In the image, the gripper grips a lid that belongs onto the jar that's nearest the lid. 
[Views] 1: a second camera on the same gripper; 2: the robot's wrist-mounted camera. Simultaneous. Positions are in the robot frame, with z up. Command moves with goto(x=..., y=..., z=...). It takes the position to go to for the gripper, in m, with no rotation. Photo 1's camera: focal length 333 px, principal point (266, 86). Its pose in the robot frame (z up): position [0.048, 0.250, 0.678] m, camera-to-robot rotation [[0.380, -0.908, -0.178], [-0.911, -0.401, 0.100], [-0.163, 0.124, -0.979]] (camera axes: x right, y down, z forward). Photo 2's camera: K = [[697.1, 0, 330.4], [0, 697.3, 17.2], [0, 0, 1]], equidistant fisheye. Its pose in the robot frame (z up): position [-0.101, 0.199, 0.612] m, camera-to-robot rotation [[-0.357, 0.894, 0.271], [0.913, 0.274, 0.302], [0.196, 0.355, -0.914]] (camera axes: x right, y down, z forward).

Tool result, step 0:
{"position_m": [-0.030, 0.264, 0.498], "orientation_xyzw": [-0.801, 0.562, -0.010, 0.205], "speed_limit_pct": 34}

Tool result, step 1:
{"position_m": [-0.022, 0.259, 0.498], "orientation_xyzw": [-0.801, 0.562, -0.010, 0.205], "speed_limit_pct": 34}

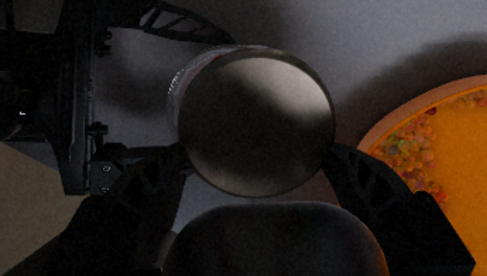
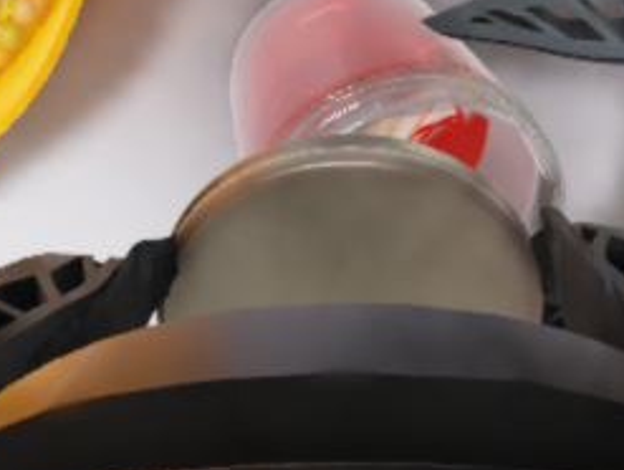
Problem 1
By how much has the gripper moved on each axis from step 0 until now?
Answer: [0.008, -0.005, 0.000]
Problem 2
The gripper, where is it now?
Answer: [-0.022, 0.259, 0.498]
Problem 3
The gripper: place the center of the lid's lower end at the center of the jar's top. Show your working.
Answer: Now at [-0.022, 0.259, 0.498]
Move by [-0.008, 0.022, -0.019]
x: -0.022 - 0.008 = -0.030
y: 0.259 + 0.022 = 0.281
z: 0.498 - 0.019 = 0.479
Answer: goto(x=-0.030, y=0.281, z=0.479)
